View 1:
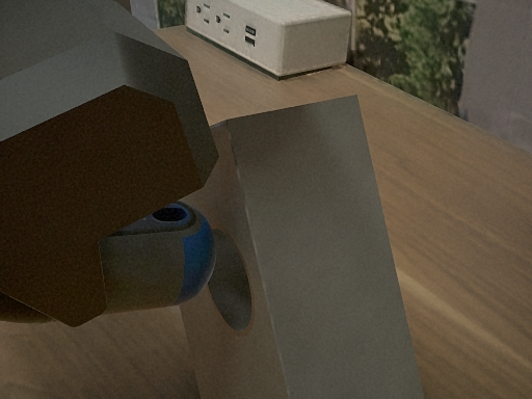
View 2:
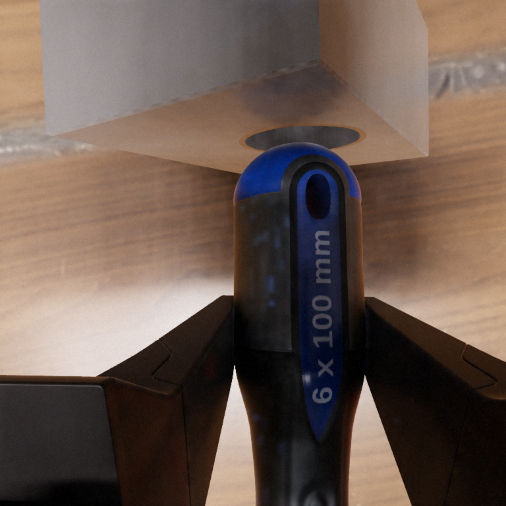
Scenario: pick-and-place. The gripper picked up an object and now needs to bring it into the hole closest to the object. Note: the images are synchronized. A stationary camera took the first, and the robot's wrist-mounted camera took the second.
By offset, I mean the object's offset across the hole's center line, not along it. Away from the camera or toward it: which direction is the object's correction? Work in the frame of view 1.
Away from the camera.

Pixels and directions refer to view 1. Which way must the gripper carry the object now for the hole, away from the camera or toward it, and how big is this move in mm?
Away from the camera, 5.3 mm.

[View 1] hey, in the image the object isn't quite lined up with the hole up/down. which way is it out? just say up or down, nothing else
up

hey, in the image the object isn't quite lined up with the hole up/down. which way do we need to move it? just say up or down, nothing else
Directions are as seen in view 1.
down

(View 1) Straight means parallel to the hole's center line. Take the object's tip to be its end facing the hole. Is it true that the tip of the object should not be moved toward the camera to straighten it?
No

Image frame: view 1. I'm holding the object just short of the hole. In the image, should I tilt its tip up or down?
Up

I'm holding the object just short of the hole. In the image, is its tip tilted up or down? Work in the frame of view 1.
Down

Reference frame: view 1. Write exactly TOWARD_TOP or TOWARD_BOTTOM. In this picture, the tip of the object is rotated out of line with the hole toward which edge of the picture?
TOWARD_BOTTOM
